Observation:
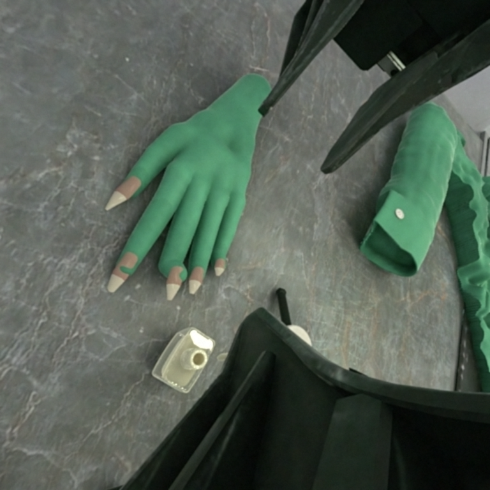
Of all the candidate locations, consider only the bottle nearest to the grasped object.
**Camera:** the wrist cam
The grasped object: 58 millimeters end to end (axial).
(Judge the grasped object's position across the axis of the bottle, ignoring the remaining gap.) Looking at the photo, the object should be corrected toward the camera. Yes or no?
No

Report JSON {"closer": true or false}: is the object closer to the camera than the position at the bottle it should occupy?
{"closer": true}

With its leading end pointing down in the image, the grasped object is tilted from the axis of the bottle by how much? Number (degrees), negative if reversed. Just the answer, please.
3

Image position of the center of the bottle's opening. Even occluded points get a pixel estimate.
(198, 359)

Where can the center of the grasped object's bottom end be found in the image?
(219, 357)

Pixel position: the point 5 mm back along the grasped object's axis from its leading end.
(224, 356)

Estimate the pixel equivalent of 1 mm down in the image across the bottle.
1.8

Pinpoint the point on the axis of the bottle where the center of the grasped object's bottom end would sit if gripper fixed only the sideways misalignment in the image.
(222, 358)

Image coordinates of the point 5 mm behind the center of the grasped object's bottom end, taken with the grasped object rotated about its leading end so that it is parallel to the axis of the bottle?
(223, 357)

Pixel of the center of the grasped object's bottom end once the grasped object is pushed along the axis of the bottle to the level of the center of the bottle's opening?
(195, 357)
